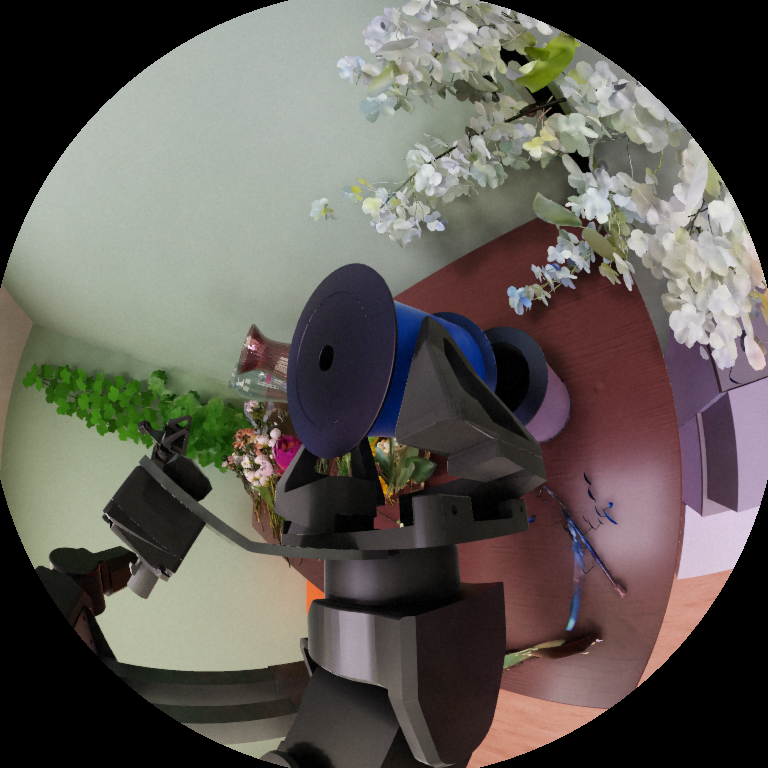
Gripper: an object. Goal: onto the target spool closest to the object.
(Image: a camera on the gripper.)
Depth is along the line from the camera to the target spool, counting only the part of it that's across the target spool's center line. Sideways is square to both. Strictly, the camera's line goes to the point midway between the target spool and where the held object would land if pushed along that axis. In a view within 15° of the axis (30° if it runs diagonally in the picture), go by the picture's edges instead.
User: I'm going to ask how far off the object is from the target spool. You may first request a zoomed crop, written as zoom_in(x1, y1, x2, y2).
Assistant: zoom_in(260, 220, 630, 590)
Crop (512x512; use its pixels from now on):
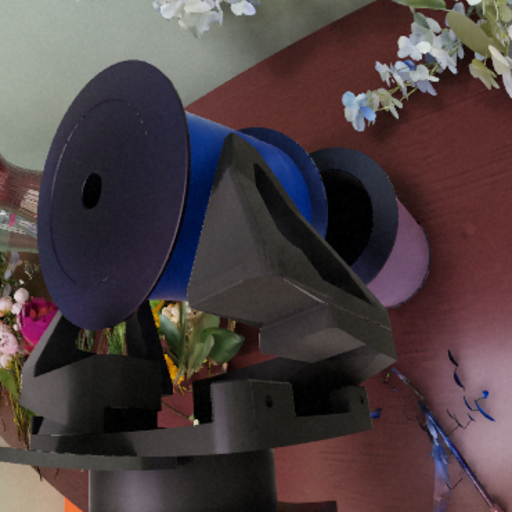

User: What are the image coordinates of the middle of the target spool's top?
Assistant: (321, 222)

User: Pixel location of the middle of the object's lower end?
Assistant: (240, 220)

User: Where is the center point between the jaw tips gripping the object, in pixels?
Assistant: (170, 196)

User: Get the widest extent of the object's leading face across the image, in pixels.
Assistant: 189

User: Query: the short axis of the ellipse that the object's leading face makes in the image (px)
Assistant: 151

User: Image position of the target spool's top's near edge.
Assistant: (389, 253)

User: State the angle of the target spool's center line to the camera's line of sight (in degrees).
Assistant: 33

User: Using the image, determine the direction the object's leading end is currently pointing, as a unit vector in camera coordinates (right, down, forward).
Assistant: [0.73, 0.11, 0.67]

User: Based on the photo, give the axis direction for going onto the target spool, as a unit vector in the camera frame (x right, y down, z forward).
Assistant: [0.76, 0.25, 0.59]

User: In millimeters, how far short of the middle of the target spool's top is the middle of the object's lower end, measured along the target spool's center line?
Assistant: 34.7 mm

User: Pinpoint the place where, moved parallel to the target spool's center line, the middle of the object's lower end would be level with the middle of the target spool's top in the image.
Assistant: (279, 236)

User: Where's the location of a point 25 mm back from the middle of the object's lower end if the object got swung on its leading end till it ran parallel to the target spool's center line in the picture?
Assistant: (205, 206)

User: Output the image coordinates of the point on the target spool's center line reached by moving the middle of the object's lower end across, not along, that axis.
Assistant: (285, 202)

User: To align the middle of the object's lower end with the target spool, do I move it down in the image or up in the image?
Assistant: Up

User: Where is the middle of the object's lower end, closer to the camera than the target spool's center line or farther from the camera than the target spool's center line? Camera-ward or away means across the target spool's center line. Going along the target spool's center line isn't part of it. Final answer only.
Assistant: Farther

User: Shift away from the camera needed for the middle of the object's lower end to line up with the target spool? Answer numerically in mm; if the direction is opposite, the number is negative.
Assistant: -22.2

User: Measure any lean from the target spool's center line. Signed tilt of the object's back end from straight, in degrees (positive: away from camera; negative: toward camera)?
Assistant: -7°

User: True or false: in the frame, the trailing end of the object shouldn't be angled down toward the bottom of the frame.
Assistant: True

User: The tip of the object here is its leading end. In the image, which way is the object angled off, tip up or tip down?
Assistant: Tip up
